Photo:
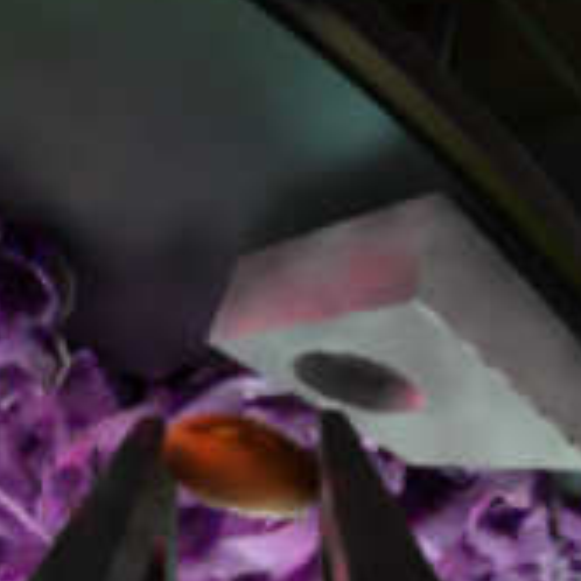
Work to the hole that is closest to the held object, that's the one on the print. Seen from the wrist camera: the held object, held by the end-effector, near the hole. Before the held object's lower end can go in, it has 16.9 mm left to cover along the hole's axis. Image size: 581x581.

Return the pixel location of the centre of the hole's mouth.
(356, 385)
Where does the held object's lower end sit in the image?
(256, 420)
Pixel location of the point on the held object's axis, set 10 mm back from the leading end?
(234, 493)
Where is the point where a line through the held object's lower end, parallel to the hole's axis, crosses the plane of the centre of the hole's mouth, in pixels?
(293, 306)
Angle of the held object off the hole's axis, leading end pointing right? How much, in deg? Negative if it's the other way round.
-2
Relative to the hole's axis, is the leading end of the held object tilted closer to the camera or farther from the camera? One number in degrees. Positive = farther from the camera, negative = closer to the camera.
+1
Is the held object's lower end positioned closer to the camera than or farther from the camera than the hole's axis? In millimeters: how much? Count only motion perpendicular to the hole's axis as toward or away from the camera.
closer, 22.0 mm
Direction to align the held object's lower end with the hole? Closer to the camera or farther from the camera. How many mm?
farther, 22.0 mm
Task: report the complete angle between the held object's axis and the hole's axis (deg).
2 deg
